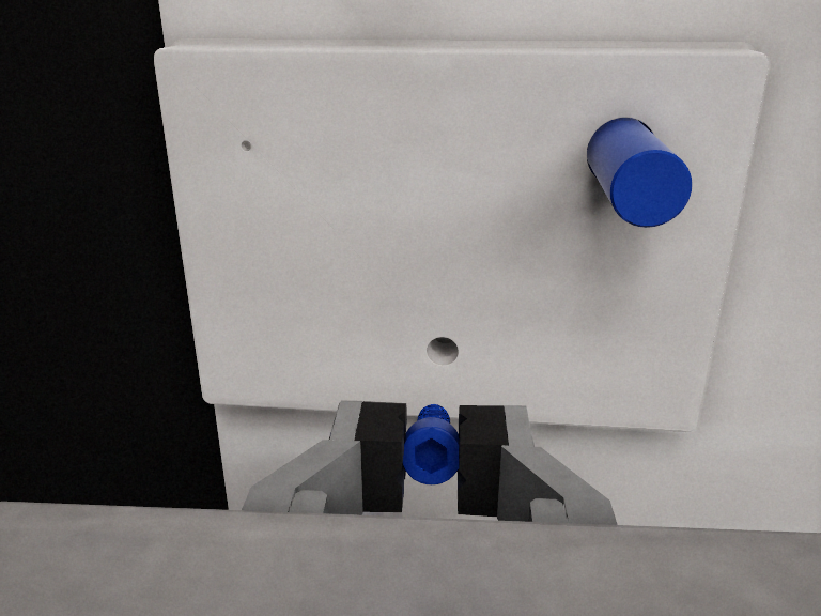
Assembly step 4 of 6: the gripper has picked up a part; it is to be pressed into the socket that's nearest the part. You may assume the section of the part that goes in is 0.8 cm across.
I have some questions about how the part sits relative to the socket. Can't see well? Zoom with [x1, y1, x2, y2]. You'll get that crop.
[280, 326, 570, 616]
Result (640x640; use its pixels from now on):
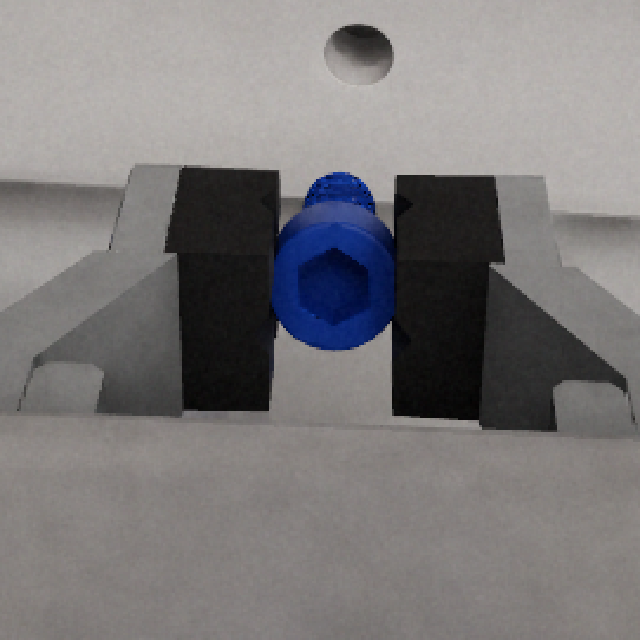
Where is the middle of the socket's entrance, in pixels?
(358, 56)
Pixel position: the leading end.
(339, 207)
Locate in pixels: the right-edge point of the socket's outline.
(392, 61)
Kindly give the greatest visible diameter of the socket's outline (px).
69
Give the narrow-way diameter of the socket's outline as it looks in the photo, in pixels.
61
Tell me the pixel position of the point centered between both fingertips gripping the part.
(337, 220)
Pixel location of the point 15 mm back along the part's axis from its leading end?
(336, 246)
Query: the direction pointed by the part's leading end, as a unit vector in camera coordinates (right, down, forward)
[0.05, -0.11, 0.99]
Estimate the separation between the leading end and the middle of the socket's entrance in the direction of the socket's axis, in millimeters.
33.2
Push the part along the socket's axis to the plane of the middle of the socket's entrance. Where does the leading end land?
(359, 67)
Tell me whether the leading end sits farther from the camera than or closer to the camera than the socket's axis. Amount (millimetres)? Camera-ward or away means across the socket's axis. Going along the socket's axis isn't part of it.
1.7 mm farther
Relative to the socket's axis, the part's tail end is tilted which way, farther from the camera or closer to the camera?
closer
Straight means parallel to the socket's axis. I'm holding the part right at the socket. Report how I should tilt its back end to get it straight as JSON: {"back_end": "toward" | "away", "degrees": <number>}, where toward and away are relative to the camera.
{"back_end": "away", "degrees": 18}
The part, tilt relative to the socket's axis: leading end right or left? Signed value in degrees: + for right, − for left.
-1
